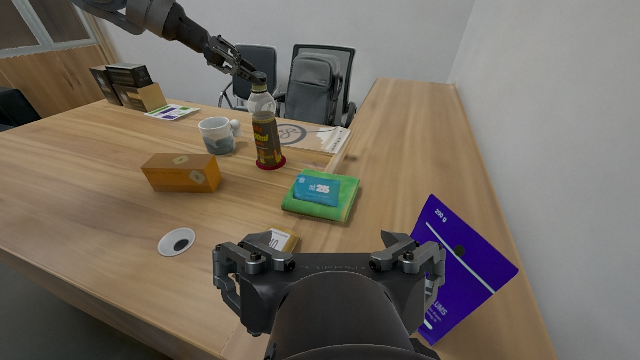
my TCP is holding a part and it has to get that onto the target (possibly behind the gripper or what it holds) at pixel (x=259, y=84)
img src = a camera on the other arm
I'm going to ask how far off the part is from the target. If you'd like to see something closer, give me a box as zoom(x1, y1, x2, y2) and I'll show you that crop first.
zoom(220, 30, 320, 130)
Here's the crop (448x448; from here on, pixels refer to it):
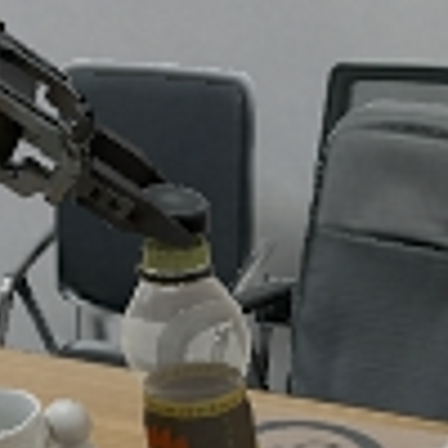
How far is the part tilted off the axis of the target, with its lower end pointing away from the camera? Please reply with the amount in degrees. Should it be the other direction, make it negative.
8
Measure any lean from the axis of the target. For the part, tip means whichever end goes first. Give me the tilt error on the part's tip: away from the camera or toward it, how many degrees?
Away from the camera, 8°
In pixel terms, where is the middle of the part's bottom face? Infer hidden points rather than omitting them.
(172, 223)
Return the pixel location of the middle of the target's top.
(174, 242)
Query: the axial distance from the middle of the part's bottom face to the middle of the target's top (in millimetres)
10.1 mm
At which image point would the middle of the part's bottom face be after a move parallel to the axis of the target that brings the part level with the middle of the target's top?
(174, 242)
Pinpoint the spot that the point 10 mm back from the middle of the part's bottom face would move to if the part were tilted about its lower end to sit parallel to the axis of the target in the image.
(169, 203)
